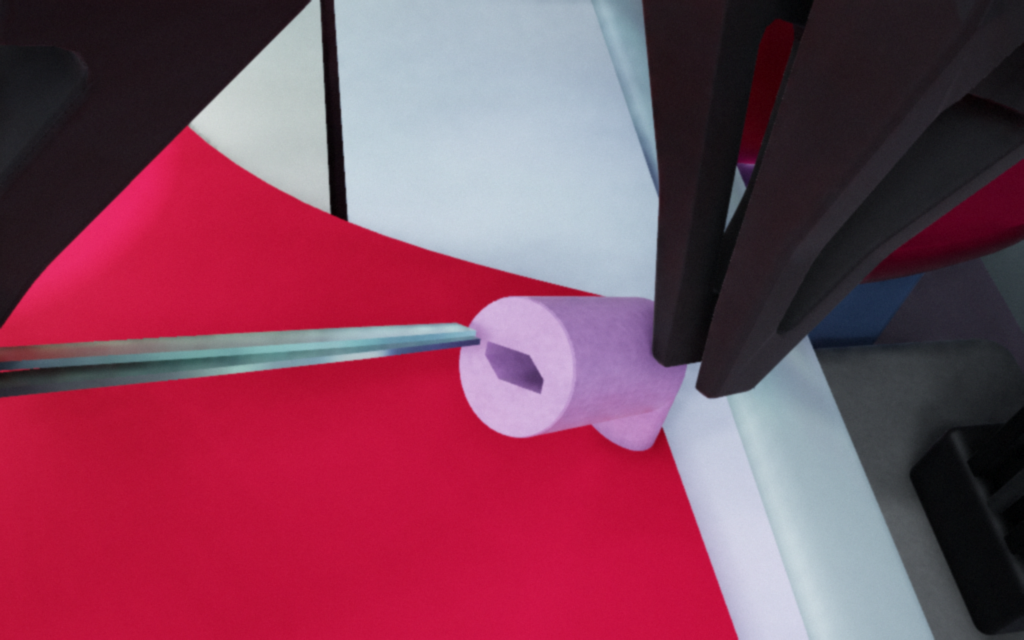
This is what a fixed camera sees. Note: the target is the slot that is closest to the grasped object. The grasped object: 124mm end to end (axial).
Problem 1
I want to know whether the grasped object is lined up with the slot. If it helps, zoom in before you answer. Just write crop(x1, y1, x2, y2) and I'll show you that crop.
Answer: crop(280, 180, 610, 510)
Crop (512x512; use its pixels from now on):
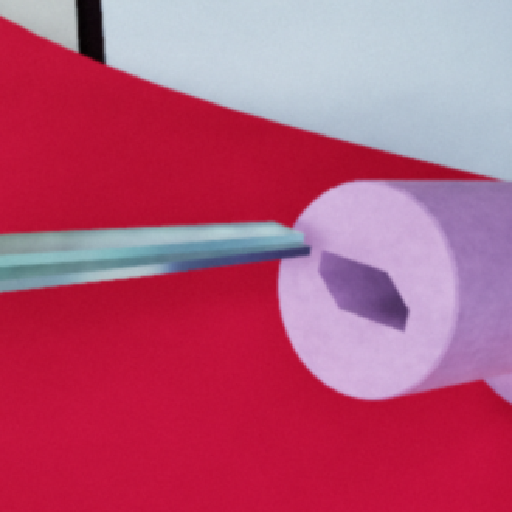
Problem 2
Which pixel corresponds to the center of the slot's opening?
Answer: (362, 290)
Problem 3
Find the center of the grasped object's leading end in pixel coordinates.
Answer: (293, 237)
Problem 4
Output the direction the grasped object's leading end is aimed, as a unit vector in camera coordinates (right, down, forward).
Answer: [0.69, -0.05, 0.72]
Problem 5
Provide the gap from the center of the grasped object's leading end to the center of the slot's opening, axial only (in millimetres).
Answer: 4 mm
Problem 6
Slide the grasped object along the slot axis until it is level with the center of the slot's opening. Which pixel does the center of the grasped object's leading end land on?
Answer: (318, 236)
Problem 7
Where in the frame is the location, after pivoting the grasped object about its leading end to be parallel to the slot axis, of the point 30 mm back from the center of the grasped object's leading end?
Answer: (80, 247)
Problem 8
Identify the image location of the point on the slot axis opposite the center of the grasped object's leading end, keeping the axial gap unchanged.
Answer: (337, 292)
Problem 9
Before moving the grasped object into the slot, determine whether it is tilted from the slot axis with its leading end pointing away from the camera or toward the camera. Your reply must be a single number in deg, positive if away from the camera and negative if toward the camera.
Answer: -8
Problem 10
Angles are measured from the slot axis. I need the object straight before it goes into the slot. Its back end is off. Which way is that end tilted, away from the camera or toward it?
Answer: Away from the camera.
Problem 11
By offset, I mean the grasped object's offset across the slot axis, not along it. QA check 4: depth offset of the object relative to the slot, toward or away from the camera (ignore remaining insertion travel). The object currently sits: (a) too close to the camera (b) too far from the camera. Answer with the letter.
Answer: b
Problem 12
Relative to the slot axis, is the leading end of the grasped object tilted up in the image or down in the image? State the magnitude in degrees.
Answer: Up, 1°
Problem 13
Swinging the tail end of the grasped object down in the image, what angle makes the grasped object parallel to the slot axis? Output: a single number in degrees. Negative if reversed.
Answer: -1
